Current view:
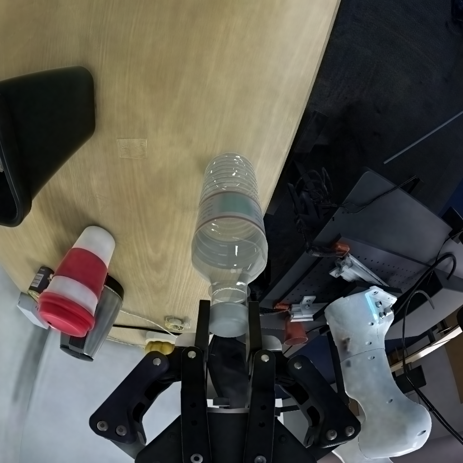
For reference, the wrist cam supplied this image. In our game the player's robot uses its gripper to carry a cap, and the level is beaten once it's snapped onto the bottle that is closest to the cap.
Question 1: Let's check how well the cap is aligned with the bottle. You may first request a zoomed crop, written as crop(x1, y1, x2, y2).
crop(170, 260, 270, 360)
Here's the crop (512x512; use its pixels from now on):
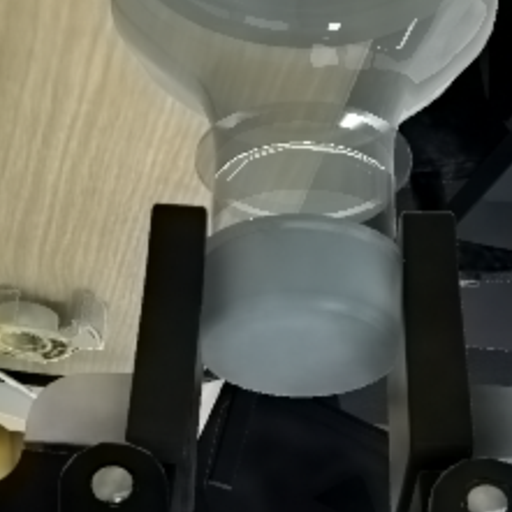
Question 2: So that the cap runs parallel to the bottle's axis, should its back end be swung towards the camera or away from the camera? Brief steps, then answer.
Leading end at (300, 274)
10 mm back along its center line: (298, 339)
If it were straight, that would be at (299, 342)
The difference has a component of 2.9 px towards the camera
At about 3.01 px/mm, that's 2.9 / 3.01 = 1.0 mm
Its back end leans asin(1.0 / 10) = 6° that way, so its leading end points away from the camera
So: away
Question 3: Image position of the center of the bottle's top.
(303, 190)
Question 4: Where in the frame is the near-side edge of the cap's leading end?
(300, 212)
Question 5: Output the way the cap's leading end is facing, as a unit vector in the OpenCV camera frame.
[0.01, -0.61, 0.79]
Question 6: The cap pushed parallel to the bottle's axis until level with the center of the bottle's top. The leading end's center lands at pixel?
(300, 189)
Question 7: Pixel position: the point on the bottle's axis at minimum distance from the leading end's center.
(302, 275)
